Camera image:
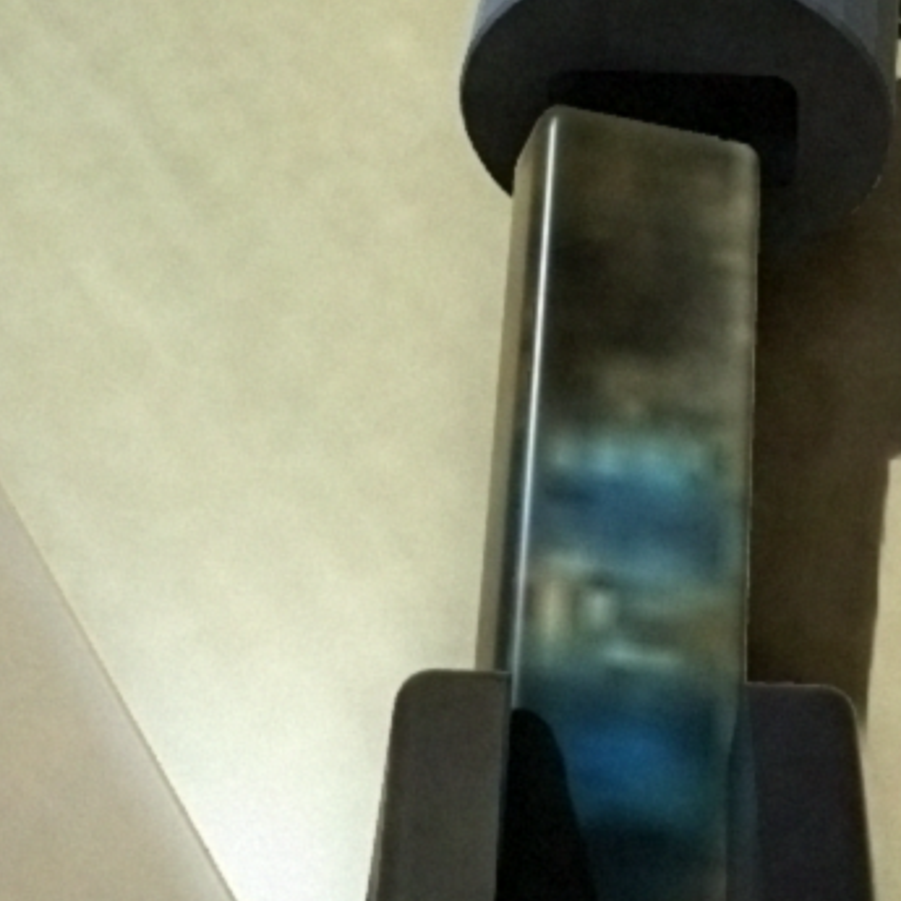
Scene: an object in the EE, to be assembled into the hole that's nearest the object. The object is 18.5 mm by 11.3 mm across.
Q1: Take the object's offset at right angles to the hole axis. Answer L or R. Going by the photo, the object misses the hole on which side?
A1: L
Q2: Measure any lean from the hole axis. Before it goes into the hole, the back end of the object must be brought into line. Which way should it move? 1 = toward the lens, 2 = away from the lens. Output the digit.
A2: 1
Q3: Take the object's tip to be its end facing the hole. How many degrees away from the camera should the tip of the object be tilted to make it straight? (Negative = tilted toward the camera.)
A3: 13°
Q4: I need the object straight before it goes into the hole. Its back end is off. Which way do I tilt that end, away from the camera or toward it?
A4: Toward the camera.
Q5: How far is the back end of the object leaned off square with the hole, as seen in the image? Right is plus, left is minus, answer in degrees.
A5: 5°
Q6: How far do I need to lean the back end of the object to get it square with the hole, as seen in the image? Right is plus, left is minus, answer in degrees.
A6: -5°
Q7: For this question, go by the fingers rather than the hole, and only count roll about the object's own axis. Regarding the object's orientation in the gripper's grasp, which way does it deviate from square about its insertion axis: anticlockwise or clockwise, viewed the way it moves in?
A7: Clockwise
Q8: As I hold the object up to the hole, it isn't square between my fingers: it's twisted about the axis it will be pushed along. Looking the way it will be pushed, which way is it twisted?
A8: Clockwise
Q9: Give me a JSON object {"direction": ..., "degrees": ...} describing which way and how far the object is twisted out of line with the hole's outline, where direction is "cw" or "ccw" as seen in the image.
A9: {"direction": "cw", "degrees": 23}
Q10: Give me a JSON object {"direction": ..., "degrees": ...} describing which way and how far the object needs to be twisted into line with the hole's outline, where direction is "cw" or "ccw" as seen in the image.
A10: {"direction": "ccw", "degrees": 23}
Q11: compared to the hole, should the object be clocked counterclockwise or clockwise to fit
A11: counterclockwise
